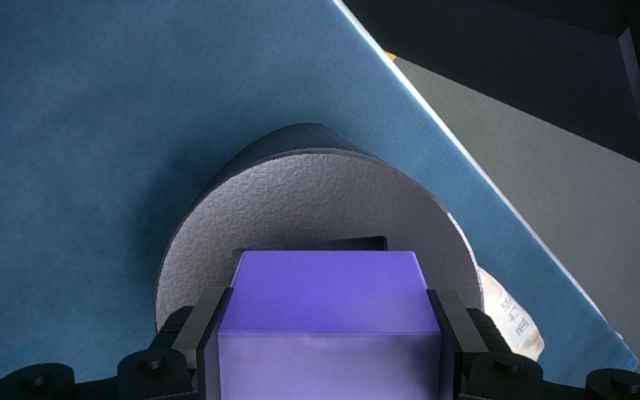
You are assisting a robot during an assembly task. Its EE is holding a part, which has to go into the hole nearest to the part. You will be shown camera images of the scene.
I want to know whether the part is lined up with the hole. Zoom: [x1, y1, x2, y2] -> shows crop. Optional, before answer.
[180, 50, 530, 400]
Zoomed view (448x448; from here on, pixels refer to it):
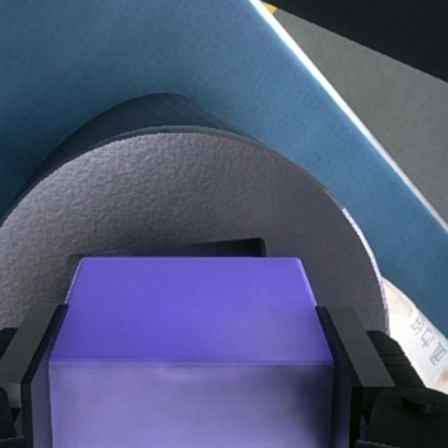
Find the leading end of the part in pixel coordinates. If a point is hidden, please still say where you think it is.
(193, 353)
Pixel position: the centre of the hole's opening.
(177, 341)
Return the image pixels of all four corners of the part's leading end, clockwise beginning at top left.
(80, 255), (304, 254), (297, 445), (89, 445)
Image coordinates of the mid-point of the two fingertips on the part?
(191, 359)
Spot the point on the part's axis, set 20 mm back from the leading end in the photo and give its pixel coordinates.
(193, 398)
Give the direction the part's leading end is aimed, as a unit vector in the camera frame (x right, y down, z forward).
[0.01, -0.28, 0.96]
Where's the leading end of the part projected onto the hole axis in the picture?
(175, 368)
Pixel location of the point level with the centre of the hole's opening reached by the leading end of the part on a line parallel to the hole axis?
(193, 328)
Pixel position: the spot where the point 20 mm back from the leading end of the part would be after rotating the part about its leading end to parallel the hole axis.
(193, 383)
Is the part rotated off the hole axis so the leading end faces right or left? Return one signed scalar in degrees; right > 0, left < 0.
-1
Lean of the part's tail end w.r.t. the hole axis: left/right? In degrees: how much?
1° right
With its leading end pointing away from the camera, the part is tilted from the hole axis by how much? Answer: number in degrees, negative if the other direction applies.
-10
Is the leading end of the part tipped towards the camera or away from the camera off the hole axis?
towards
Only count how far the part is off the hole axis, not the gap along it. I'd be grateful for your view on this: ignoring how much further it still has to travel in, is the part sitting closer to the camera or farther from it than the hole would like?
closer
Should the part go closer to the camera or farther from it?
Farther
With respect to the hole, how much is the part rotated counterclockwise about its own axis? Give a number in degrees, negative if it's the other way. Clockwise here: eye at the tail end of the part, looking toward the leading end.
-5
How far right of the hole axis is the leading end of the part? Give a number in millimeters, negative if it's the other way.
+4.2
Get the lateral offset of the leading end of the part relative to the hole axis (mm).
5.6
